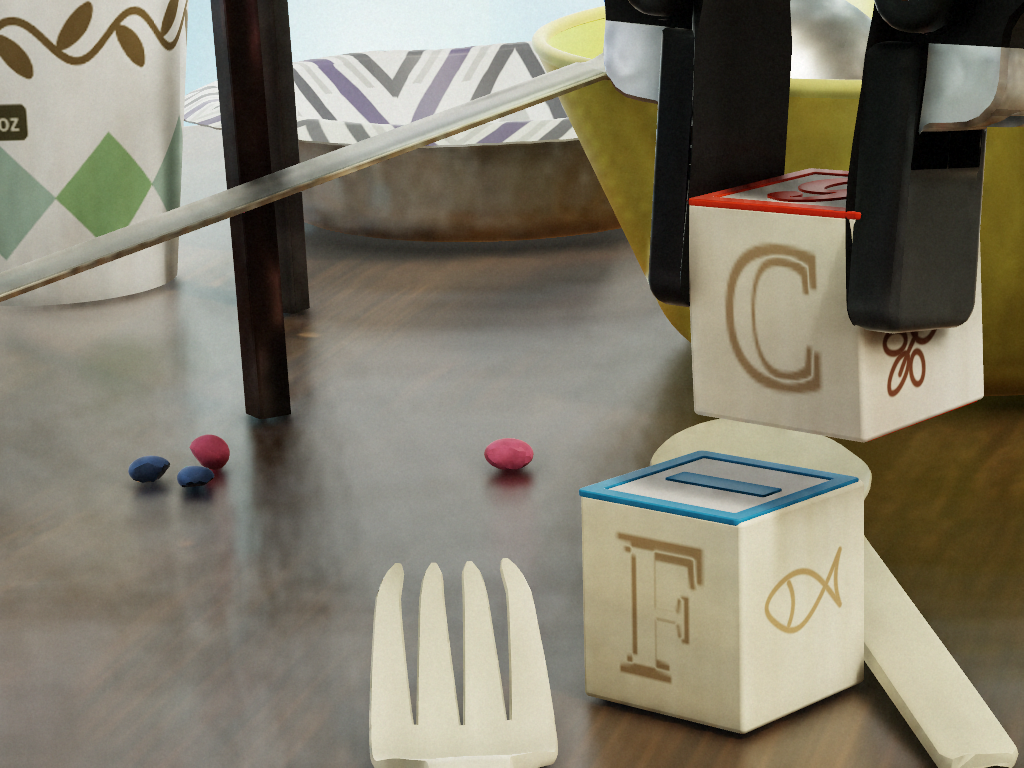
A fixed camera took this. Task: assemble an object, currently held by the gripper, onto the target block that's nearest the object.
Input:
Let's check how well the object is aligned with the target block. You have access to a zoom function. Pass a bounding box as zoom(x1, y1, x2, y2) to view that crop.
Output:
zoom(394, 10, 1024, 640)
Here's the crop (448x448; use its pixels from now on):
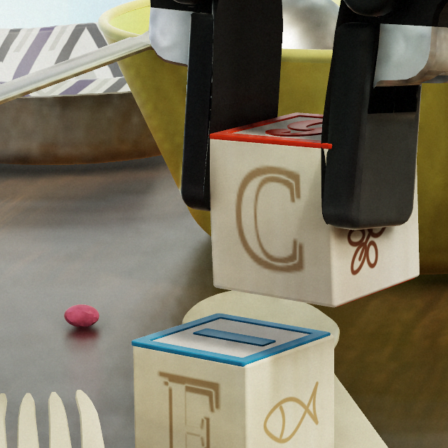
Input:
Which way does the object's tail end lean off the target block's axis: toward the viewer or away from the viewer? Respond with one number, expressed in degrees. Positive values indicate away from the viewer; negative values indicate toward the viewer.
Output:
0.0
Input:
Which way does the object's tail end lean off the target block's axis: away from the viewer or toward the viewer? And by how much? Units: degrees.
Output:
0.0 deg
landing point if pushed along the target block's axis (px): [317, 340]
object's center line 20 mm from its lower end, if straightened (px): [315, 181]
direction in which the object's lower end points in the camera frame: [0.03, 0.97, 0.23]
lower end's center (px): [316, 282]
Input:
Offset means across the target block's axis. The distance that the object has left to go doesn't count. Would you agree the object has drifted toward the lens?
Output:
Yes
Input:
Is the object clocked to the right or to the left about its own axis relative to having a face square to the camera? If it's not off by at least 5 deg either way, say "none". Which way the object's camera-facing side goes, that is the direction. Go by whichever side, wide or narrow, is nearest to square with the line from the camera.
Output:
left
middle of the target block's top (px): [232, 335]
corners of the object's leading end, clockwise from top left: [211, 288], [300, 258], [421, 277], [335, 309]
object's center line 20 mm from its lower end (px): [316, 181]
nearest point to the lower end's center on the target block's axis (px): [231, 278]
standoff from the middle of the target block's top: 11.6 mm
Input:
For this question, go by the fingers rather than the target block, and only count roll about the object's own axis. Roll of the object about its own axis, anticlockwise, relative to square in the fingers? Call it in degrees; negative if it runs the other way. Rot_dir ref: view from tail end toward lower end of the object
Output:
0.0
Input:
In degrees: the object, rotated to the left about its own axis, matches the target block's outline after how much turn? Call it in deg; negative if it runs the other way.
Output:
+0.8
